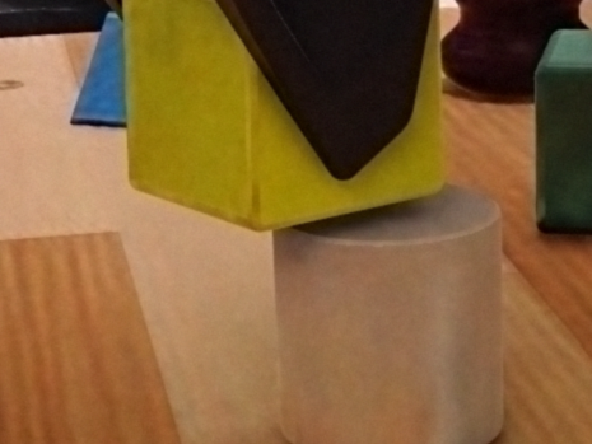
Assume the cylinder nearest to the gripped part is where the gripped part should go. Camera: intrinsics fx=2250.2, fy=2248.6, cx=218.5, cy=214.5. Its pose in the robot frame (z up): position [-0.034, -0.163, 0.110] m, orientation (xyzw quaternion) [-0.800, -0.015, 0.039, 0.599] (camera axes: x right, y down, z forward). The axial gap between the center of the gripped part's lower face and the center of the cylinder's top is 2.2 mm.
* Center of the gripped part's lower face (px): [284, 192]
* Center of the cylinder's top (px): [386, 207]
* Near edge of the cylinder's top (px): [389, 241]
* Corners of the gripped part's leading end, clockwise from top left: [126, 191], [312, 153], [448, 193], [253, 236]
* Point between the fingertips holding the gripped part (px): [307, 125]
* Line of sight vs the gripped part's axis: 76 deg
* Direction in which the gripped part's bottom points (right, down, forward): [0.05, 0.97, 0.26]
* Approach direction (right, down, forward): [0.04, 0.96, 0.28]
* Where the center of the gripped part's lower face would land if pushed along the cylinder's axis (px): [285, 209]
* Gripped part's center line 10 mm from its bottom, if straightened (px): [282, 115]

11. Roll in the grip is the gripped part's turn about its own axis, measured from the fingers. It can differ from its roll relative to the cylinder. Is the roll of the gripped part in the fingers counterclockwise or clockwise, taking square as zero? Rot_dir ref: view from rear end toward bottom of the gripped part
Counterclockwise

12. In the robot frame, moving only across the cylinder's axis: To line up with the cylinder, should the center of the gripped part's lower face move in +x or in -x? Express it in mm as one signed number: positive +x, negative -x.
12.7

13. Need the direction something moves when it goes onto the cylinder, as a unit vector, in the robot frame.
[0.00, 0.00, -1.00]

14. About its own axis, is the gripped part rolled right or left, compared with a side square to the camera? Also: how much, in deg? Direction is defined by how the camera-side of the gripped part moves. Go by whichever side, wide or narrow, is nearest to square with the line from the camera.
Right, 34 deg

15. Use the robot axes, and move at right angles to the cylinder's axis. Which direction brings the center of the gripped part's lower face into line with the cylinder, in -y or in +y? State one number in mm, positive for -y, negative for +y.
0.3

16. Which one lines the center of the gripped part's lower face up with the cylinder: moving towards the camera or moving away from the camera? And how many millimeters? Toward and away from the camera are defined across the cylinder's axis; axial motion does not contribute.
Towards, 0.7 mm

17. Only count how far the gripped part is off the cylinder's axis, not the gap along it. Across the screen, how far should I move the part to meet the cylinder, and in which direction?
12.7 mm to the right

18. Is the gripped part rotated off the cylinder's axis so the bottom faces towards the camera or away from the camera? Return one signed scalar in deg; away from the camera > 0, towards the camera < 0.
-1
